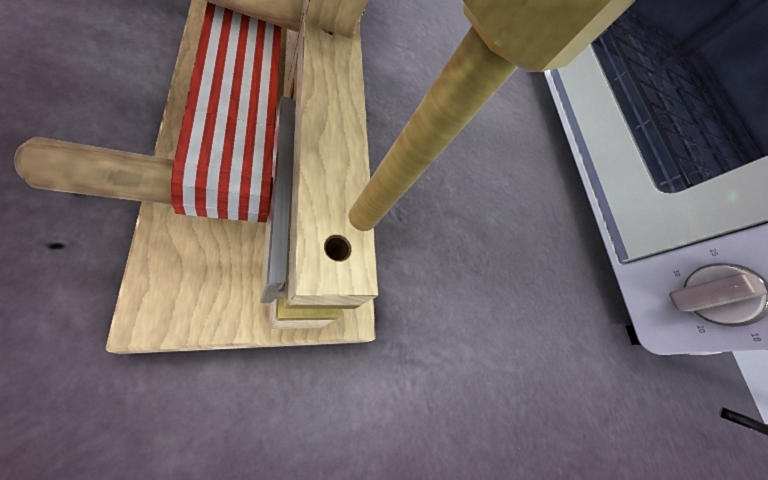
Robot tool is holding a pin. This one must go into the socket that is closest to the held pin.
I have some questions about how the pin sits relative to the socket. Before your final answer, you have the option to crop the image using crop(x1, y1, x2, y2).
crop(260, 150, 440, 330)
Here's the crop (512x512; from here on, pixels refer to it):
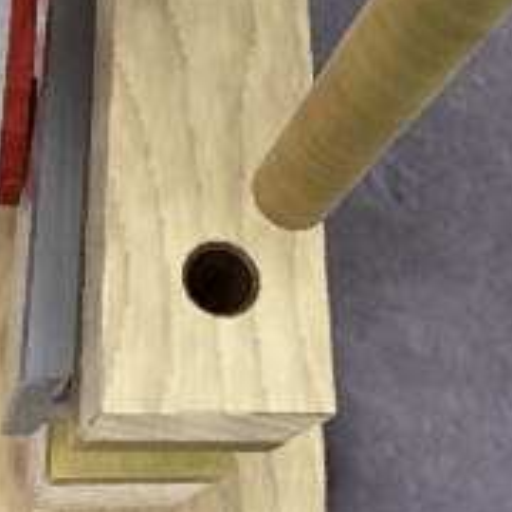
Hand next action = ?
Shift the pin 1.5 mm to the right and 2.3 mm toward the top of the picture. Then slide it straight in.
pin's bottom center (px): (285, 201)
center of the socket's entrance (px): (222, 278)
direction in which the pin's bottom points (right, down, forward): [-0.39, 0.37, 0.84]
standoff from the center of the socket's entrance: 21.5 mm
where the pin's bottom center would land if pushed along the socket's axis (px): (205, 298)
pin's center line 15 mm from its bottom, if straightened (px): (373, 93)
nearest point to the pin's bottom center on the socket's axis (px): (304, 177)
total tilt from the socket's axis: 1.2°
